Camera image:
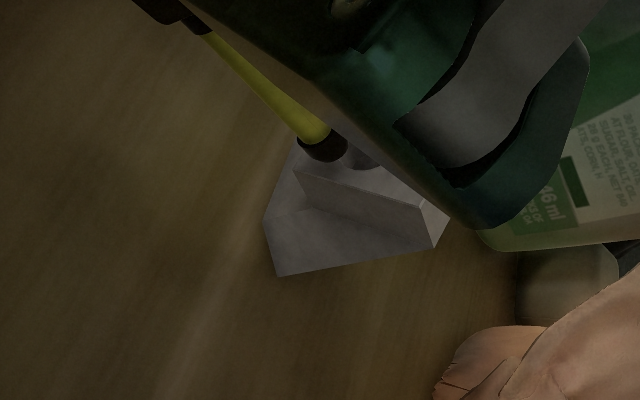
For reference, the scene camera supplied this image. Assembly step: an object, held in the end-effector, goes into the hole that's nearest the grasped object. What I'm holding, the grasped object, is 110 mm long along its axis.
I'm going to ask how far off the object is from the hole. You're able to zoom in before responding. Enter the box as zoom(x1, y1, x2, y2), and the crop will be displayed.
zoom(210, 20, 450, 260)
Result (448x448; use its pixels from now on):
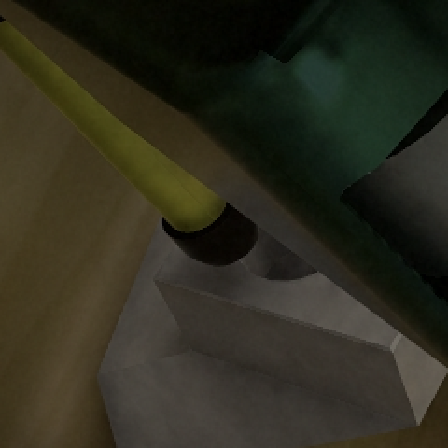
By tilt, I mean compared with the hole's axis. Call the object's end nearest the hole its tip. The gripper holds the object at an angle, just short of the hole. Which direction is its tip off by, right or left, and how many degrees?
Right, 9 degrees
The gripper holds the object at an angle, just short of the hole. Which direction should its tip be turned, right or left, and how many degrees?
Left, 9 degrees
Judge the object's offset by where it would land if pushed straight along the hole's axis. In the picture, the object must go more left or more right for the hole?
More right
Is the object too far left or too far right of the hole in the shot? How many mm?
Left, 10 mm
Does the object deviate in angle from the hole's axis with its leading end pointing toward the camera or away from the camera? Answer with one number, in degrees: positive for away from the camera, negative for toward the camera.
-6
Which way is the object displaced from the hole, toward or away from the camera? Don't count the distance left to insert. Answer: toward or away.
toward
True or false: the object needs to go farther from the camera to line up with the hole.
True
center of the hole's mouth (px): [293, 233]
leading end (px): [227, 241]
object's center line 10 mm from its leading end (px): [196, 198]
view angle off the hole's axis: 42°
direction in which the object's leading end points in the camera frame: [0.47, 0.57, 0.68]
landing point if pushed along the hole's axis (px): [238, 265]
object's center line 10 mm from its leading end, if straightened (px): [207, 198]
